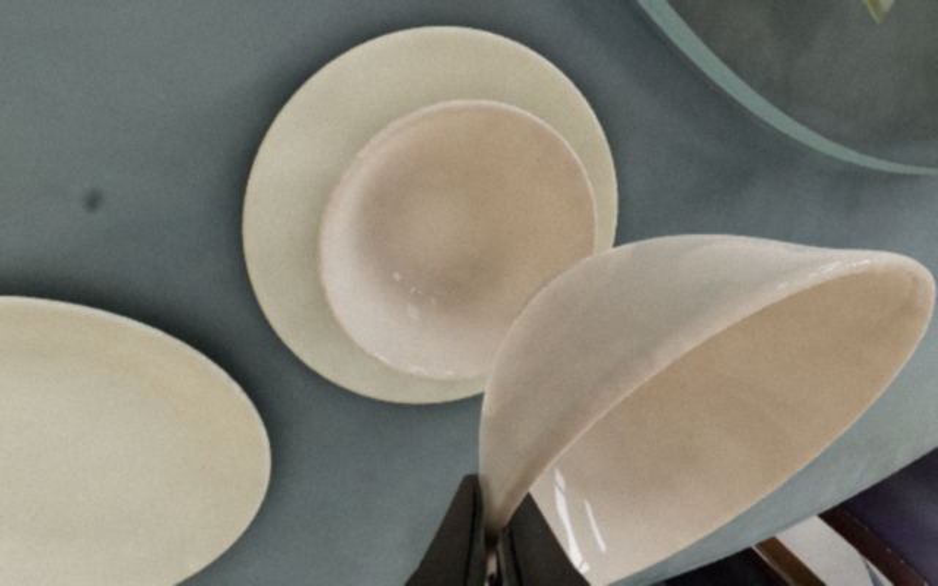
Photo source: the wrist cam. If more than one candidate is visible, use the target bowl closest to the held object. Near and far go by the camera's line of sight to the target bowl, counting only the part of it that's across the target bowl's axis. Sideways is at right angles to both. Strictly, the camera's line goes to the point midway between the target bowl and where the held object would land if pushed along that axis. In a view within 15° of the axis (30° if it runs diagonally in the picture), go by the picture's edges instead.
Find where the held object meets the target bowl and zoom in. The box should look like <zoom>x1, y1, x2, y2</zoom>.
<zoom>190, 16, 760, 586</zoom>
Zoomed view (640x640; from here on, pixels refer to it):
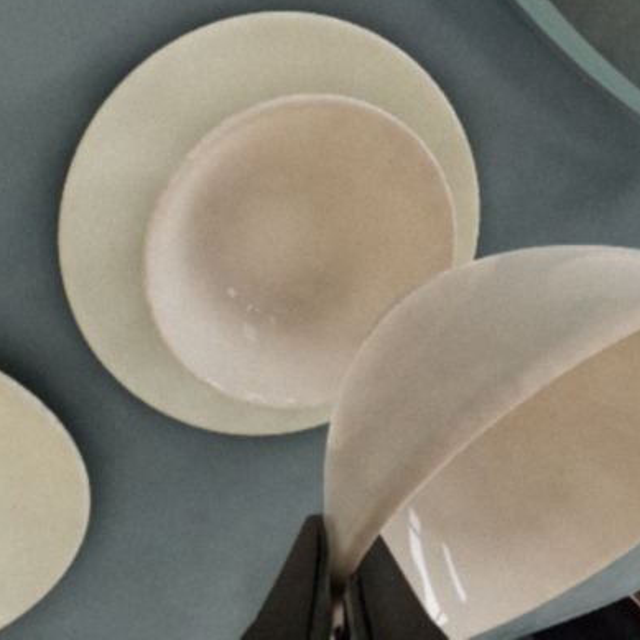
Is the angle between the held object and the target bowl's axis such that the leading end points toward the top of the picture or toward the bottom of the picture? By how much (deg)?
Up, 6.6°
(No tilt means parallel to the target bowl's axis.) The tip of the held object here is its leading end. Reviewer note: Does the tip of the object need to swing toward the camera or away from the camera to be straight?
The tip needs to swing 10.2° away from the camera.
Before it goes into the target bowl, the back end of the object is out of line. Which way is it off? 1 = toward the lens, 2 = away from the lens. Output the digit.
2
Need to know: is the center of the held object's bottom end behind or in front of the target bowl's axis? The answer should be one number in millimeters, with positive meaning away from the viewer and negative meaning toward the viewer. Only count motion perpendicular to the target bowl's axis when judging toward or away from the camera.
22.6
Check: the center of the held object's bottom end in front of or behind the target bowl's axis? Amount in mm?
Behind, 22.6 mm
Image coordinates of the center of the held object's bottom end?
[436, 342]
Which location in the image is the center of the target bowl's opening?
[315, 273]
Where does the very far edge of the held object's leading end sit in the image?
[471, 374]
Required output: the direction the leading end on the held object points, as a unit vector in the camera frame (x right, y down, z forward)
[-0.35, -0.57, 0.74]
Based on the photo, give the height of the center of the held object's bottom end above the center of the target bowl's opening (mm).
41.8 mm
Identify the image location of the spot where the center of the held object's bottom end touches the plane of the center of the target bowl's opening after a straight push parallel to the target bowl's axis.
[374, 290]
